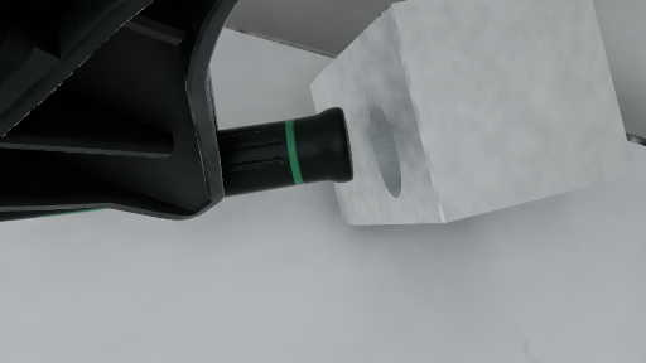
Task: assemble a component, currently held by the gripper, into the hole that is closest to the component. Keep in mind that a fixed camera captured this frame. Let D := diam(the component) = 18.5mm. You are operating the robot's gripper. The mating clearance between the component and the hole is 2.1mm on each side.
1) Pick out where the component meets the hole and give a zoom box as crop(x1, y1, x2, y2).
crop(160, 0, 460, 300)
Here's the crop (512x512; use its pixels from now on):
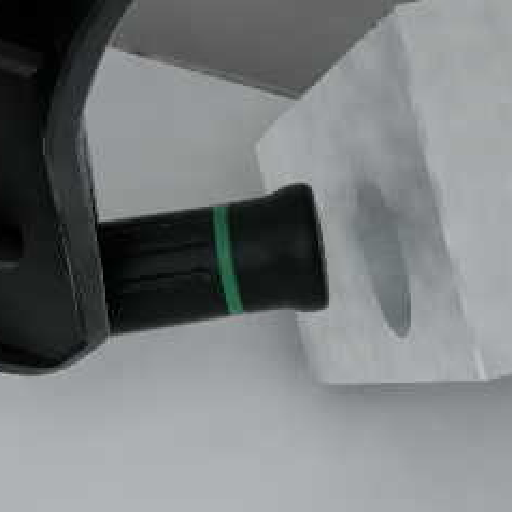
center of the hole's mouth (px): (383, 257)
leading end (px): (323, 244)
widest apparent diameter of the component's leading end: 129 px
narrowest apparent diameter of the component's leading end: 5 px
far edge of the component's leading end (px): (325, 245)
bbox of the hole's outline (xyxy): [357, 176, 410, 337]
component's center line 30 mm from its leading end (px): (116, 277)
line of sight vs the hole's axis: 77°
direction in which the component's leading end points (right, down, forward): [0.99, -0.15, -0.07]
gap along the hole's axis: 6 mm
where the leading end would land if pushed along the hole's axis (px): (360, 235)

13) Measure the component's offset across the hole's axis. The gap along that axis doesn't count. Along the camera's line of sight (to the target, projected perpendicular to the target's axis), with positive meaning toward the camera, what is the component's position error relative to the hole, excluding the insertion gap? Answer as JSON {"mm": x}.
{"mm": -10}

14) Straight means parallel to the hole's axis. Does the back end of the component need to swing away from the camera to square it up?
No

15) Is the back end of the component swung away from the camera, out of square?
Yes

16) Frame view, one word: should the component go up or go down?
down

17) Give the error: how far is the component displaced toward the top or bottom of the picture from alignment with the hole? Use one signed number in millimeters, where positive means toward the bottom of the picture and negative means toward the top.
-4 mm

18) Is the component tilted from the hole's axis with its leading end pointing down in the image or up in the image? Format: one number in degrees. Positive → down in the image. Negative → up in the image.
5
